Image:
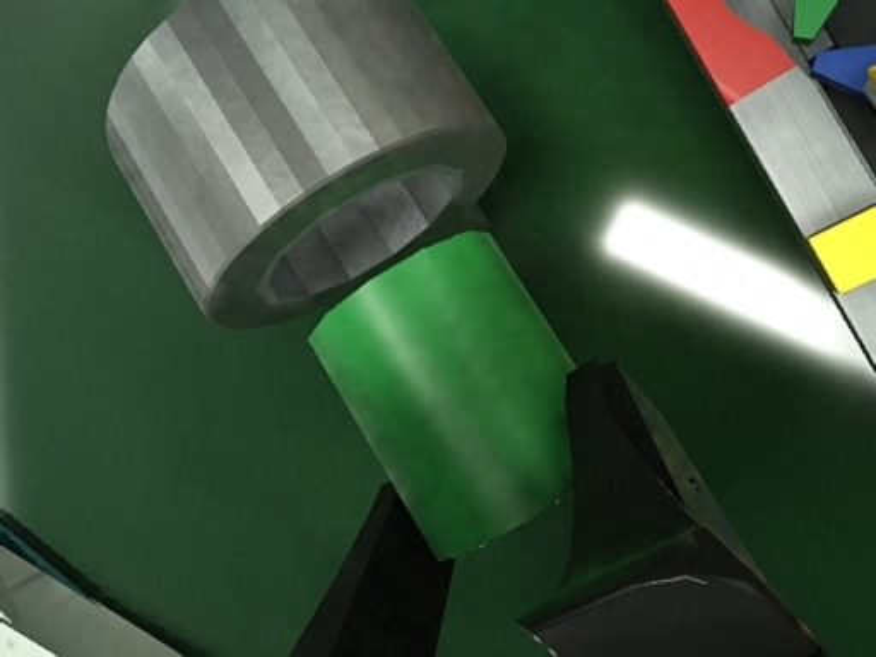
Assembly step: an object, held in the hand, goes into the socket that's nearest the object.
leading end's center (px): (400, 290)
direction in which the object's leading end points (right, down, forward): [-0.52, -0.84, 0.13]
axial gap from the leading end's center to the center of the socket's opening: 1.3 cm
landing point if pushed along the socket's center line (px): (370, 242)
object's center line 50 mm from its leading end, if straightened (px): (520, 482)

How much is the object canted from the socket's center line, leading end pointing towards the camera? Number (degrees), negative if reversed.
0

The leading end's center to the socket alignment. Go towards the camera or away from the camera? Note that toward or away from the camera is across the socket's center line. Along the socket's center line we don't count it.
towards

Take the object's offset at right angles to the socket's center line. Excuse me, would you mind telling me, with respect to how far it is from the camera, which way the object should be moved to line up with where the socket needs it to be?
Nearer the camera

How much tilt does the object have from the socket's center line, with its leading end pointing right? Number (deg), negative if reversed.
0
